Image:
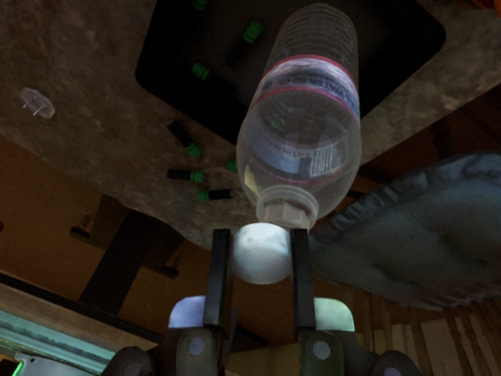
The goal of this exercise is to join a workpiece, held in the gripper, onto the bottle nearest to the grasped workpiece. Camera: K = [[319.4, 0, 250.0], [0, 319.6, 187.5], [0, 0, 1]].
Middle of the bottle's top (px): (282, 233)
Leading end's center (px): (261, 245)
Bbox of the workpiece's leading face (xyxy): [229, 222, 294, 265]
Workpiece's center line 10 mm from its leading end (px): (261, 264)
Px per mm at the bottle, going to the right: 2.4
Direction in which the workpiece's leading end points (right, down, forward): [0.04, -0.62, 0.78]
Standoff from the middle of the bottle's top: 5.9 mm
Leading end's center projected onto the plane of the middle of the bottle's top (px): (264, 233)
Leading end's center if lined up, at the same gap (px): (280, 245)
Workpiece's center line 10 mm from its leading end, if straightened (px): (257, 266)
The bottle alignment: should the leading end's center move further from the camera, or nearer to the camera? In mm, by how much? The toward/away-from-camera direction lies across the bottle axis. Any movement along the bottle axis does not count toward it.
3.0 mm nearer
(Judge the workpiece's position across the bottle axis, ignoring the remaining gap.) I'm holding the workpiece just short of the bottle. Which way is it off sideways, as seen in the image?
Left.
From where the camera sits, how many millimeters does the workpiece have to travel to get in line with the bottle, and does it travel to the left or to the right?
7.4 mm, to the right
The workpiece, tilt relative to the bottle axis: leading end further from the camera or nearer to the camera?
Further
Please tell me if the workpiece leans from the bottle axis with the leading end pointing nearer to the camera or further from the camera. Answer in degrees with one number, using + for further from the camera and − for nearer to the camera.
10
